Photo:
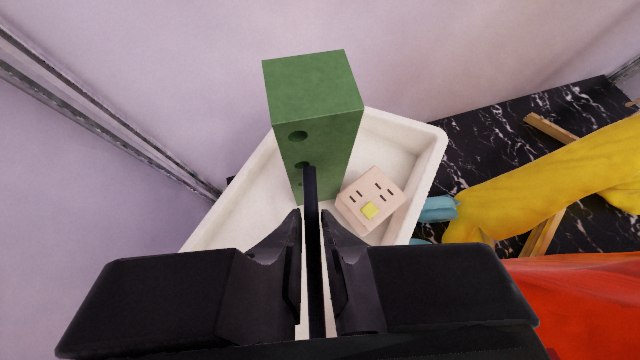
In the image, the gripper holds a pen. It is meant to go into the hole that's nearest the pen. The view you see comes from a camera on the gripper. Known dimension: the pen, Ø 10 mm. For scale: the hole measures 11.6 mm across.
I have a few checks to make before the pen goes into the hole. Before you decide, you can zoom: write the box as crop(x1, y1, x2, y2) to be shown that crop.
crop(260, 120, 360, 220)
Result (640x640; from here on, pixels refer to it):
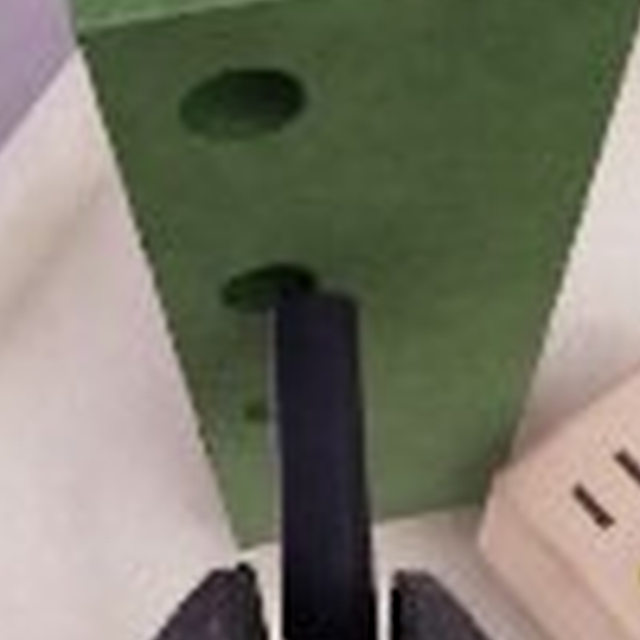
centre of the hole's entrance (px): (269, 289)
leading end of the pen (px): (314, 306)
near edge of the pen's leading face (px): (310, 290)
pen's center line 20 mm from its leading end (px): (323, 483)
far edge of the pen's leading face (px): (317, 321)
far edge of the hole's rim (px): (274, 310)
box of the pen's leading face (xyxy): [269, 290, 358, 321]
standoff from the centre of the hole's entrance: 4.3 mm
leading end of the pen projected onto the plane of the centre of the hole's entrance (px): (306, 272)

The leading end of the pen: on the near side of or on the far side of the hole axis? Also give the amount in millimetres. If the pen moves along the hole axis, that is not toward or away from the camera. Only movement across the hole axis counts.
near side, 2.2 mm

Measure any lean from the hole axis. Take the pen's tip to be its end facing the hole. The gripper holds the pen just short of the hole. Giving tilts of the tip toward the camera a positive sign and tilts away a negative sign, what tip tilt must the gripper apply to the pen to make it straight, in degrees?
-5°

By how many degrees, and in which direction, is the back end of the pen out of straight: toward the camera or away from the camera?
5°, away from the camera

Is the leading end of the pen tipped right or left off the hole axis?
right

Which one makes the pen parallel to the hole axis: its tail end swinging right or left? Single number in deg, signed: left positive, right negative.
-9
